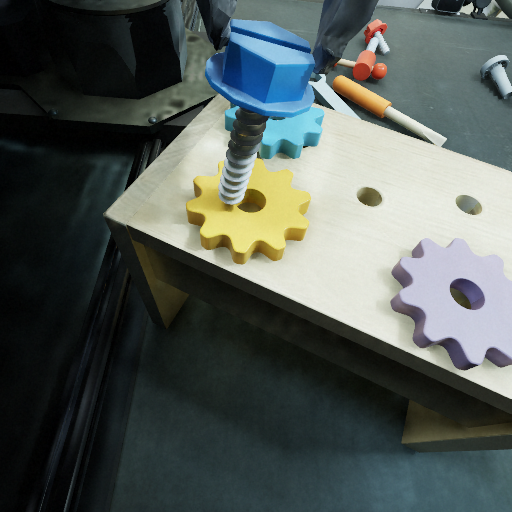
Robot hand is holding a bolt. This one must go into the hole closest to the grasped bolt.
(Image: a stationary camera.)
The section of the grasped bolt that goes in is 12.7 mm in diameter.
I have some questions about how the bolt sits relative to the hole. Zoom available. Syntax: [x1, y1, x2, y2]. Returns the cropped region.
[140, 70, 310, 240]
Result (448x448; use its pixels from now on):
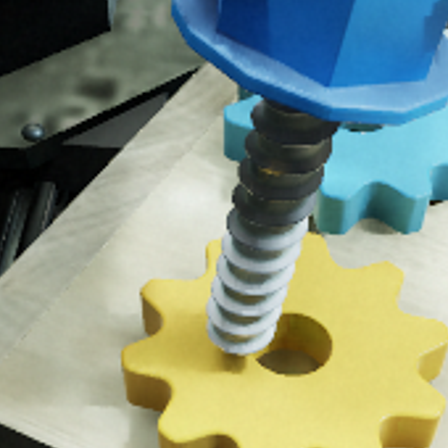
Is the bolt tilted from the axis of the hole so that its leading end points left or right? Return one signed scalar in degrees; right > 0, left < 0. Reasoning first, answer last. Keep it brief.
Leading end at [237, 332]
30 mm back along its center line: [282, 167]
If it were straight, that would be at [240, 173]
The difference has a component of 41.3 px right
At about 7.76 px/mm, that's 41.3 / 7.76 = 5.3 mm
Its tail end leans asin(5.3 / 30) = 10° that way, so its leading end points left
=> -10
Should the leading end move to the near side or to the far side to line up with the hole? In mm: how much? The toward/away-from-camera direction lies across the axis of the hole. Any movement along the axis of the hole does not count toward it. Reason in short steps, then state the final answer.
Leading end at [237, 332], hole at [290, 343]
Gap along the axis ≈ 4.1 mm
Pushed straight in, it lands at [236, 350]
Its miss has a component of 10.8 px to the near side
Scale that way ≈ 4.71 px/mm
Offset = 10.8 / 4.71 = 2.3 mm
=> far side, 2.3 mm
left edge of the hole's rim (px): [249, 340]
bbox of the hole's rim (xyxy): [249, 312, 332, 375]
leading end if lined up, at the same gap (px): [292, 325]
